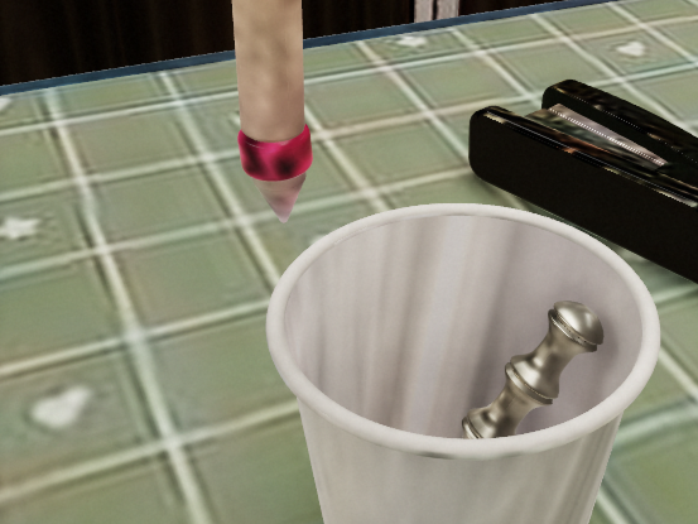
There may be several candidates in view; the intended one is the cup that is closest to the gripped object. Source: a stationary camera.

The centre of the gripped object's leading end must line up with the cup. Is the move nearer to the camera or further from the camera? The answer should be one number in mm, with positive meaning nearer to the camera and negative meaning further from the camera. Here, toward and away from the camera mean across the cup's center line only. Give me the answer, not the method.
3

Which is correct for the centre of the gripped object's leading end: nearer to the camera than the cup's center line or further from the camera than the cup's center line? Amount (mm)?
Further, 3 mm

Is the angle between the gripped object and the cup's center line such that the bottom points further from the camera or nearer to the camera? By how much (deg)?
0°
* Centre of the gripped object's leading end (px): (283,221)
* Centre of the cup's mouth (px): (465,305)
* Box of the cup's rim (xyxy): [282, 207, 645, 436]
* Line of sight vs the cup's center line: 52°
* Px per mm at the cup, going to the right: 5.3
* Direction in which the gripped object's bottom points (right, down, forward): [-0.06, 0.83, 0.56]
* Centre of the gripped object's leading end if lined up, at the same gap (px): (468,229)
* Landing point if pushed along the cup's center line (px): (289,298)
